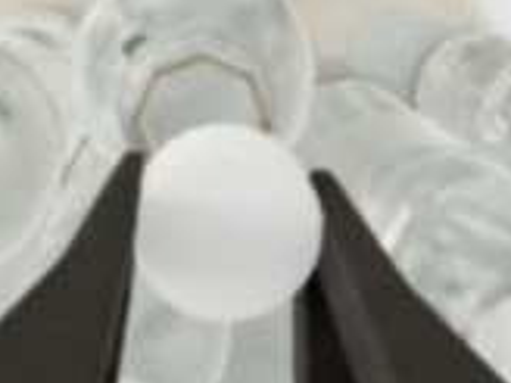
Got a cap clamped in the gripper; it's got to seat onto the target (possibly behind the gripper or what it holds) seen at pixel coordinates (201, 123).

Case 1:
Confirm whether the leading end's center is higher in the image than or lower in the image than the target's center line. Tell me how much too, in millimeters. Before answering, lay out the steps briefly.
Leading end at [222, 209], target at [201, 123]
Gap along the axis ≈ 4.5 mm
Pushed straight on, it lands at [221, 201]
Its miss has a component of 78.7 px down in the image
Scale that way ≈ 5.85 px/mm
Offset = 78.7 / 5.85 = 13.5 mm
Answer: 13.5 mm lower

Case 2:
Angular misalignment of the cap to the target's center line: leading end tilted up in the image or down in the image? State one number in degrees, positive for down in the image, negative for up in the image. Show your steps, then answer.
Leading end at [222, 209]
10 mm back along its center line: [227, 227]
If it were straight, that would be at [226, 230]
The difference has a component of 2.2 px up in the image
At about 6.26 px/mm, that's 2.2 / 6.26 = 0.4 mm
Its tail end leans asin(0.4 / 10) = 2° that way, so its leading end points down in the image
Answer: 2

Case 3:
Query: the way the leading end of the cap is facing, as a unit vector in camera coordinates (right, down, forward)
[-0.07, -0.13, 0.99]

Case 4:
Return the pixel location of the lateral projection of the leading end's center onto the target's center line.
[201, 128]
